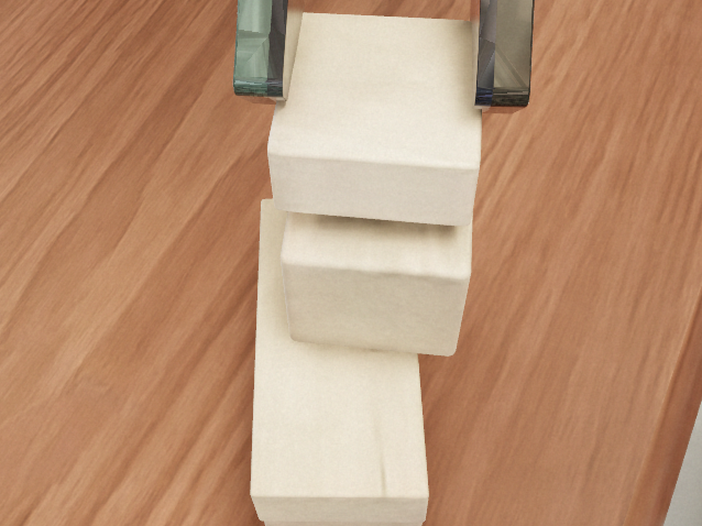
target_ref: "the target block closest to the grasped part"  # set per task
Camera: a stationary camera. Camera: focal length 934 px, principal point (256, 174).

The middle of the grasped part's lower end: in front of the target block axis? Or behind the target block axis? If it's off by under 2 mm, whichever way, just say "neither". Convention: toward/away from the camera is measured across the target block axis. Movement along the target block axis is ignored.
behind

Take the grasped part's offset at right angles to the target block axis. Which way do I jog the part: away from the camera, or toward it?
toward

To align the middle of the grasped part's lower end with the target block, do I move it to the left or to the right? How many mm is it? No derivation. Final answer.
0 mm

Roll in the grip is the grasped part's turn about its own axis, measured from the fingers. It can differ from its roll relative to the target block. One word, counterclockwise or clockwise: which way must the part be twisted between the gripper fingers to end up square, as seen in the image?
counterclockwise

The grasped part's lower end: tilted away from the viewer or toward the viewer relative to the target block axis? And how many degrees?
toward, 1 degree

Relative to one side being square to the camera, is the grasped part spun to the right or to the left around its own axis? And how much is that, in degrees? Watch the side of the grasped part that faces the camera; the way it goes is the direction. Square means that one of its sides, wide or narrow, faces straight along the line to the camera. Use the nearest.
left, 4 degrees

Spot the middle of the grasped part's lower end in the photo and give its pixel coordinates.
(378, 146)

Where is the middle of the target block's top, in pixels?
(380, 187)

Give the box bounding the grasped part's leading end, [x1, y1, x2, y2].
[272, 74, 476, 229]

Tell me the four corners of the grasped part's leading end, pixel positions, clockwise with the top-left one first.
(299, 74), (476, 84), (471, 229), (272, 212)

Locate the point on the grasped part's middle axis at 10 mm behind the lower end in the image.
(379, 104)

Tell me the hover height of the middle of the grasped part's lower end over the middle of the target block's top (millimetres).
6 mm

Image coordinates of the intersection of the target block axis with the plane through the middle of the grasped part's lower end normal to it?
(381, 165)

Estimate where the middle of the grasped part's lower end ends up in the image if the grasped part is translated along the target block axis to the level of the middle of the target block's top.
(378, 168)

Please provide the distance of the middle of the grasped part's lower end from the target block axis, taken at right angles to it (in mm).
4 mm
